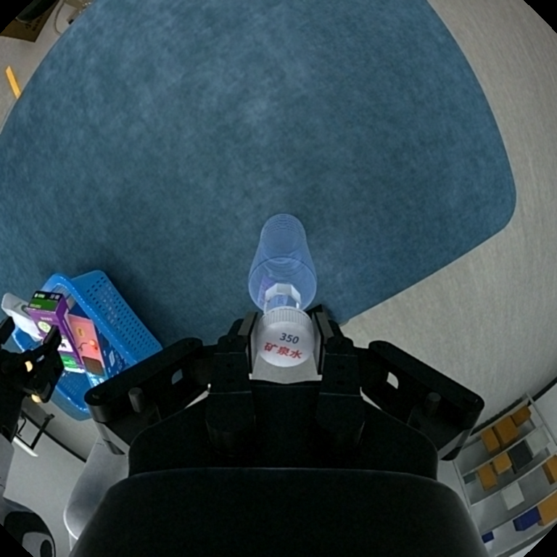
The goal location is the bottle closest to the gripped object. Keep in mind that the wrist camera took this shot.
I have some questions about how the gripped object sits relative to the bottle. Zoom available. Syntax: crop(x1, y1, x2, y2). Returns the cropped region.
crop(220, 260, 340, 380)
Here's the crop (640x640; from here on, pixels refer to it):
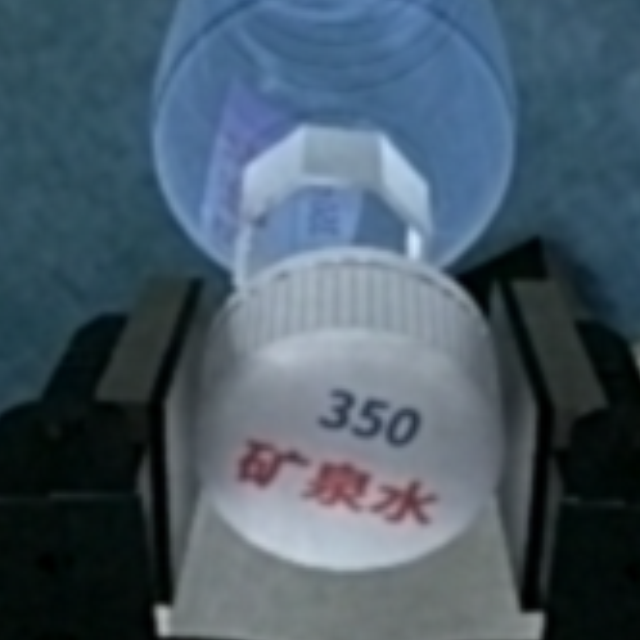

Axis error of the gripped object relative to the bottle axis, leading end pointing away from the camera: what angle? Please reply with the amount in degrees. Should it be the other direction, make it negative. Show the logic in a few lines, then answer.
Leading end at (350,369)
10 mm back along its center line: (349,423)
If it were straight, that would be at (350,427)
The difference has a component of 3.4 px closer to the camera
At about 6.94 px/mm, that's 3.4 / 6.94 = 0.5 mm
Its rear end leans asin(0.5 / 10) = 3° that way, so its leading end points farther from the camera
Answer: 3

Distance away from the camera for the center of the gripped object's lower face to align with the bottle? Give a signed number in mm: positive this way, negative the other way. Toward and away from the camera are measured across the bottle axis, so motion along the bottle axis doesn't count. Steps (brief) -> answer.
Leading end at (350,369), bottle at (331,260)
Gap along the axis ≈ 29.8 mm
Pushed straight on, it lands at (349,227)
Its miss has a component of 32.8 px closer to the camera
Scale that way ≈ 6.27 px/mm
Offset = 32.8 / 6.27 = 5.2 mm
Answer: 5.2
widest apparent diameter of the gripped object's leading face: 290 px
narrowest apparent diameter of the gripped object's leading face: 233 px
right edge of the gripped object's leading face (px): (495,369)
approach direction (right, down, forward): [0.02, -0.46, 0.89]
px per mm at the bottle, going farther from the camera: 6.2
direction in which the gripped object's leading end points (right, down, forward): [0.03, -0.42, 0.91]
